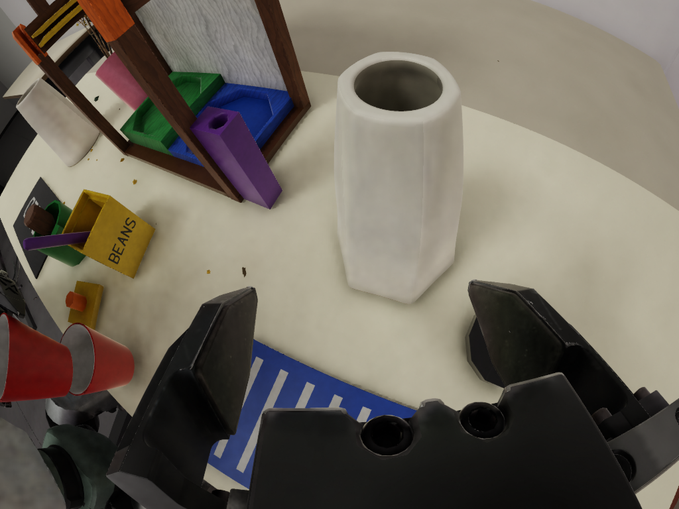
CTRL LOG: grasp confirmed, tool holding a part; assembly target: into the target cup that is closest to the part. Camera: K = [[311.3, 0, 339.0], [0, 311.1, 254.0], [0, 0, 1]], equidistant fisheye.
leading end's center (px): [62, 370]
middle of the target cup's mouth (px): [74, 358]
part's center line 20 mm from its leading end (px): [37, 366]
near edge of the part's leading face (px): [73, 372]
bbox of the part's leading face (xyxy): [52, 345, 73, 396]
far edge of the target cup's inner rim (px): [58, 356]
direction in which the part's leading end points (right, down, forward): [0.25, 0.37, 0.90]
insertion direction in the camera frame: [0.14, 0.36, 0.92]
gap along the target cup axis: 15.7 mm
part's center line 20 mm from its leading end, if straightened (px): [39, 367]
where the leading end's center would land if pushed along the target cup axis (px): [79, 373]
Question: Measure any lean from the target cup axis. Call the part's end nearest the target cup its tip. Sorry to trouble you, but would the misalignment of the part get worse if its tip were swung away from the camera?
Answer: No
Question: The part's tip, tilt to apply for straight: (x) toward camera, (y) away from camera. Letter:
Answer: y
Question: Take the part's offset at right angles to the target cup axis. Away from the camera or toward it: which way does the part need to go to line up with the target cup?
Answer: away
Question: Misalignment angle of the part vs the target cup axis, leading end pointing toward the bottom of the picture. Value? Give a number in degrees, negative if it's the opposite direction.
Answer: +2
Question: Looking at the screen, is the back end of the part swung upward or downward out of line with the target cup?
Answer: upward
